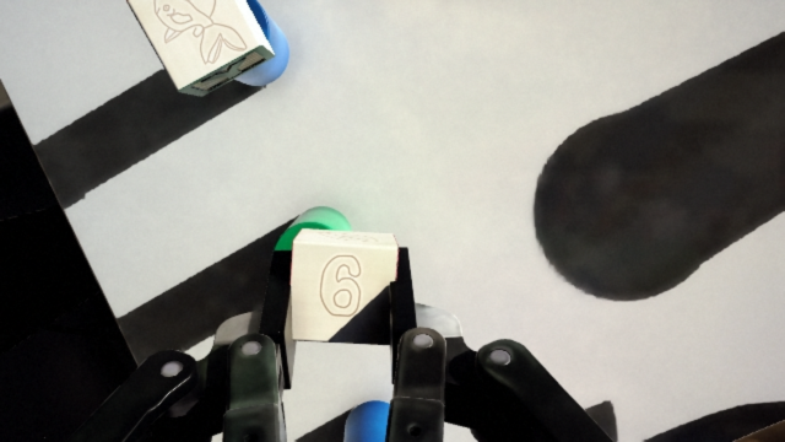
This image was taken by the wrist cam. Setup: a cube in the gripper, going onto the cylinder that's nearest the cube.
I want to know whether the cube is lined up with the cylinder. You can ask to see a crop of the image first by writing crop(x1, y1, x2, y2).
crop(220, 190, 460, 430)
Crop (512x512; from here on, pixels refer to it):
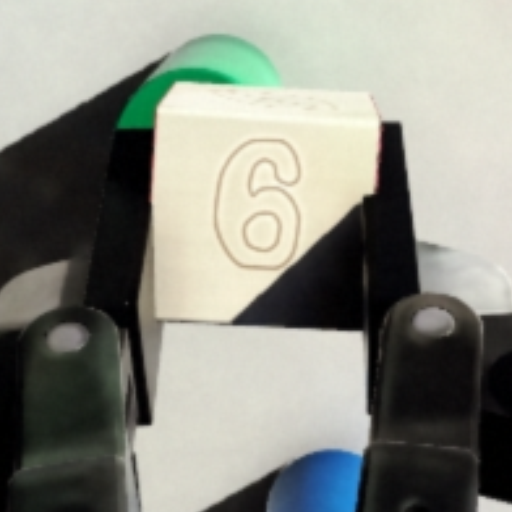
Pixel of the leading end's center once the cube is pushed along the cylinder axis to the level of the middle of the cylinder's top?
[271, 151]
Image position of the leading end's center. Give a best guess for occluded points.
[266, 179]
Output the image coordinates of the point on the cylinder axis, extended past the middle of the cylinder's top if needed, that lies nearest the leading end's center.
[179, 180]
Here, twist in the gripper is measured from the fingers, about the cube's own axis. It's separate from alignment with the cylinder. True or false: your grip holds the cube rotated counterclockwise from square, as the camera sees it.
False
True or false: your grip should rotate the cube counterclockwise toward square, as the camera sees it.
True
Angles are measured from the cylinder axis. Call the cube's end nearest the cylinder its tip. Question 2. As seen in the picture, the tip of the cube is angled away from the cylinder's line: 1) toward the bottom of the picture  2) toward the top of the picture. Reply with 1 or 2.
1
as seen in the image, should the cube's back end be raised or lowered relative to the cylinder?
it should be lowered.
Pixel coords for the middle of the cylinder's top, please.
[192, 152]
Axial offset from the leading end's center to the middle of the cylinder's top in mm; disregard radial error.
Can't tell exactly when looking along the axis: probably 5 to 30 mm. A side view would settle it.
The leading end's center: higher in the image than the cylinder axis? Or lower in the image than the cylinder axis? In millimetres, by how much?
higher, 0.1 mm
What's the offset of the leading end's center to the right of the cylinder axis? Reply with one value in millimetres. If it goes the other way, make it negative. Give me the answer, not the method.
+13.6
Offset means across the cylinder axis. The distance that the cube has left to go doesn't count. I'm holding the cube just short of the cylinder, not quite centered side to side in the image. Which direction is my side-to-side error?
Rightward.
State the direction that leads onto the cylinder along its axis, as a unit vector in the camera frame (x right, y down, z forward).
[-0.04, -0.14, 0.99]
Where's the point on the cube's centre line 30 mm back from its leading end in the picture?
[261, 223]
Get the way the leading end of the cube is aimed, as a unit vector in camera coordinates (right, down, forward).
[-0.05, -0.11, 0.99]
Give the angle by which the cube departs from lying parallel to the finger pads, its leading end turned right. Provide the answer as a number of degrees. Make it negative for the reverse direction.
-0.1
